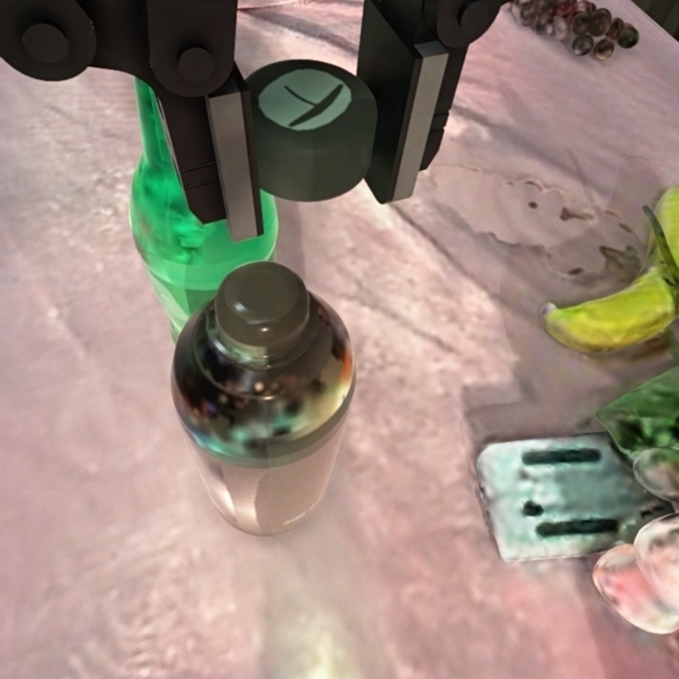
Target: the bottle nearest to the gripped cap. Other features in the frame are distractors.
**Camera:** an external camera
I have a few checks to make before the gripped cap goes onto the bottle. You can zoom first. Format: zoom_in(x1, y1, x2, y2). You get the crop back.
zoom_in(120, 60, 430, 370)
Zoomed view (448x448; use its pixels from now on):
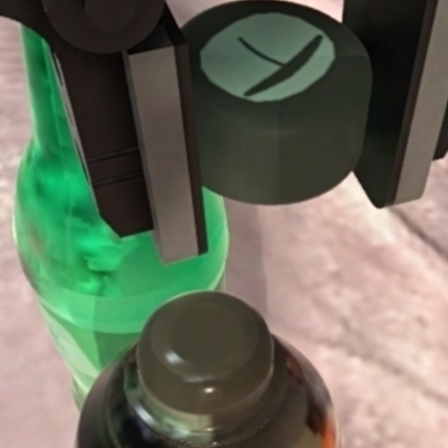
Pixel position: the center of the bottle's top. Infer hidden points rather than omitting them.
[204, 331]
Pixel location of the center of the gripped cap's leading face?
[266, 142]
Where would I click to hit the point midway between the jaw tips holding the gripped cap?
[274, 161]
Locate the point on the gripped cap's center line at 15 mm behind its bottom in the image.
[267, 57]
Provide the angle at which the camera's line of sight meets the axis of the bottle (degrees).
35.9°
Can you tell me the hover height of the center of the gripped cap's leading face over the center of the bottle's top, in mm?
35.1 mm
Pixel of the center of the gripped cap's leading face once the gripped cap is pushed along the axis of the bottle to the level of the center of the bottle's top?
[264, 286]
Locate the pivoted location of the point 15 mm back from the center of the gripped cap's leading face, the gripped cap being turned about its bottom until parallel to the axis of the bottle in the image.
[267, 56]
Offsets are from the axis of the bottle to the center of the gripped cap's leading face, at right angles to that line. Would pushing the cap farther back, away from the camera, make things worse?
Yes
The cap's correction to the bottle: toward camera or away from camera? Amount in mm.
Toward camera, 10.4 mm.
